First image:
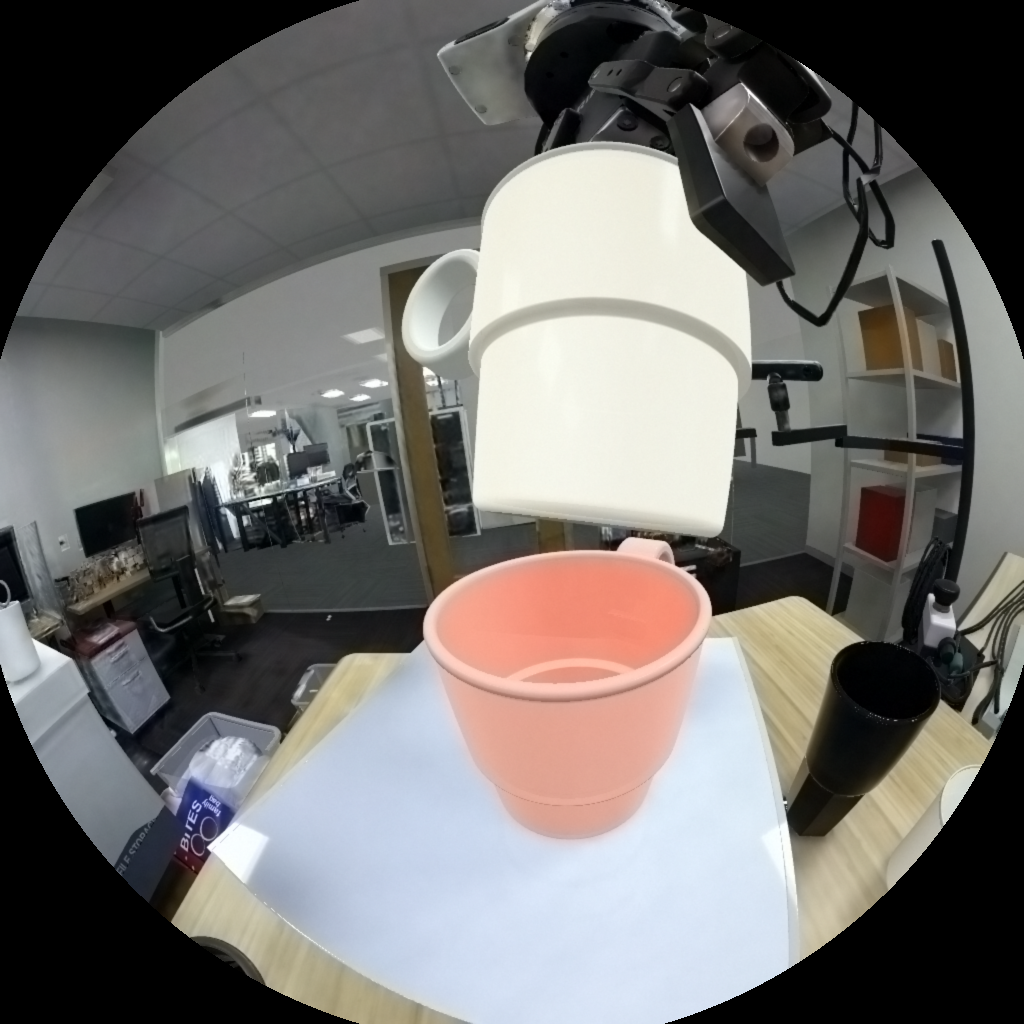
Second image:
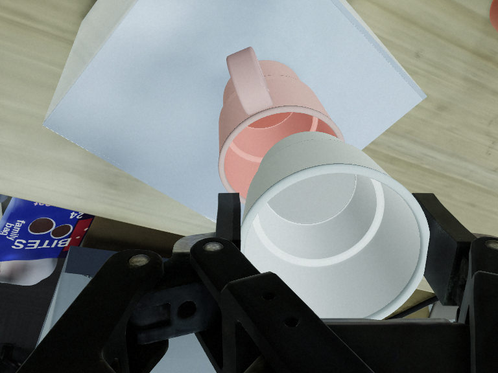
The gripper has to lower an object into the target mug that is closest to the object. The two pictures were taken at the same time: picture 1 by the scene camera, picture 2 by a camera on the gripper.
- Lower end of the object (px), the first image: (596,524)
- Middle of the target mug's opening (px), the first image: (565,597)
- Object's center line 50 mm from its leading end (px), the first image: (612,296)
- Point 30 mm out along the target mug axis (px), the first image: (554,458)
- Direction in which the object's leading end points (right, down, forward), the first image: [-0.12, 0.99, -0.02]
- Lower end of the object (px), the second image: (308,180)
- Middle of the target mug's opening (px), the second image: (282,164)
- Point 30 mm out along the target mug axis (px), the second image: (295,205)
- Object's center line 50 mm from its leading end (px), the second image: (325,232)
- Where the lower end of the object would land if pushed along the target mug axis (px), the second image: (300,157)
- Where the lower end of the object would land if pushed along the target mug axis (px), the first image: (599,606)
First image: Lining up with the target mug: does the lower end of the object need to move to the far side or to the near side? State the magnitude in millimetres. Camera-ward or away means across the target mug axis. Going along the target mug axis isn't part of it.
Far side, 5 mm
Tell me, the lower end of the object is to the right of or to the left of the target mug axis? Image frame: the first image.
Right
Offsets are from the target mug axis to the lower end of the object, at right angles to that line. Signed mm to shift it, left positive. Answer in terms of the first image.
7 mm
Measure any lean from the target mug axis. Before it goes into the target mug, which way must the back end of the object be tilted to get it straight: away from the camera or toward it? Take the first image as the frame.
The back end must be tilted 16° toward the camera.
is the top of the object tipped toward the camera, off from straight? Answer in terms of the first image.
no
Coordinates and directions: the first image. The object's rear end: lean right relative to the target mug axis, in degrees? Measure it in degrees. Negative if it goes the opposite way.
11
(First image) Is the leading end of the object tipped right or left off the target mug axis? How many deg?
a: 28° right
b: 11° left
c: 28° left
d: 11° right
b
